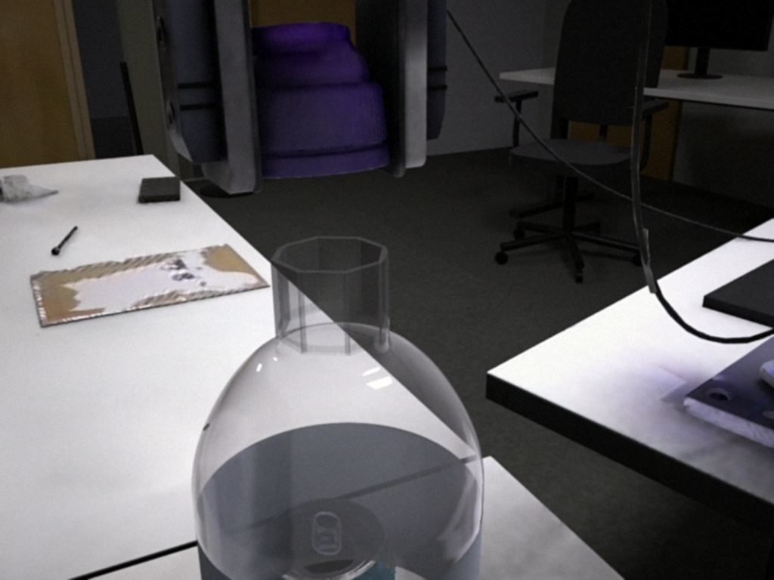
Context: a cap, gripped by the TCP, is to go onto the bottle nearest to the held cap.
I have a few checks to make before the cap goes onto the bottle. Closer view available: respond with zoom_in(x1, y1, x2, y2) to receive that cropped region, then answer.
zoom_in(110, 0, 500, 390)
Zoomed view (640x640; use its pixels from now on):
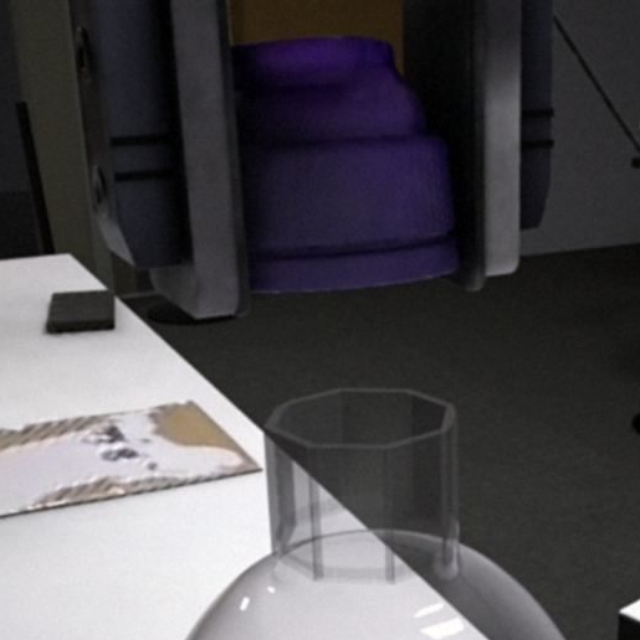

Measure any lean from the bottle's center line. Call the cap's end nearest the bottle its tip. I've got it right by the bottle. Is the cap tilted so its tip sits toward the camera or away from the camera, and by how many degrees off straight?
Tip toward the camera, 7°

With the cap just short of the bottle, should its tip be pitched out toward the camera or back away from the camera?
Back away from the camera

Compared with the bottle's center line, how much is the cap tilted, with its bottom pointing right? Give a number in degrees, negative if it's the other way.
3

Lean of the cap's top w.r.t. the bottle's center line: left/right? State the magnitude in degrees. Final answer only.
left, 3°

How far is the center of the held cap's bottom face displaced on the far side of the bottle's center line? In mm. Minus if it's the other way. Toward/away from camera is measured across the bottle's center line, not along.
-1

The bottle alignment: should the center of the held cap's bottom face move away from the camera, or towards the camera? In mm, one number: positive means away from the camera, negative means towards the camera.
1
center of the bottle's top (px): (361, 415)
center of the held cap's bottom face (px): (334, 277)
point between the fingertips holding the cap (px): (335, 287)
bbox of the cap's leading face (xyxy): [210, 262, 458, 294]
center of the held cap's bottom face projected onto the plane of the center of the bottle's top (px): (341, 419)
